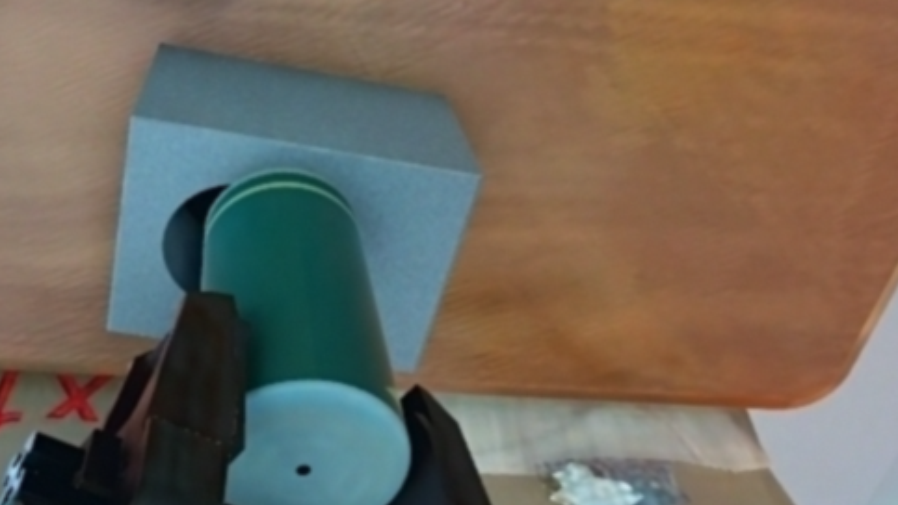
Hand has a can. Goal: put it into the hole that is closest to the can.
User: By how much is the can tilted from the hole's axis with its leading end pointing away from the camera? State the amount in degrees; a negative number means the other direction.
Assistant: -1
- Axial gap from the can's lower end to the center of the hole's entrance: 2.2 mm
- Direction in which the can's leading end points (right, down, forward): [-0.07, -0.49, 0.87]
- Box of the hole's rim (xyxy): [162, 184, 314, 311]
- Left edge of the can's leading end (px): (204, 232)

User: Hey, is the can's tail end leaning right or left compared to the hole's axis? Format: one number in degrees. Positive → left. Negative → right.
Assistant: -2
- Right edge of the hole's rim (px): (314, 252)
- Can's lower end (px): (281, 233)
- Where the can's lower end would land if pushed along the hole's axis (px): (281, 228)

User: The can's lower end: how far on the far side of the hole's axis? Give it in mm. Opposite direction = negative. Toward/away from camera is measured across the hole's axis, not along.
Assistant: -7.2

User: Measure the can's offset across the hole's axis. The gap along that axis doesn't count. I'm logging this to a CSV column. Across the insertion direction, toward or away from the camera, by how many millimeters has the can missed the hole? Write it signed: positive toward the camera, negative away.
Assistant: 7.2
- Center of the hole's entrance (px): (238, 250)
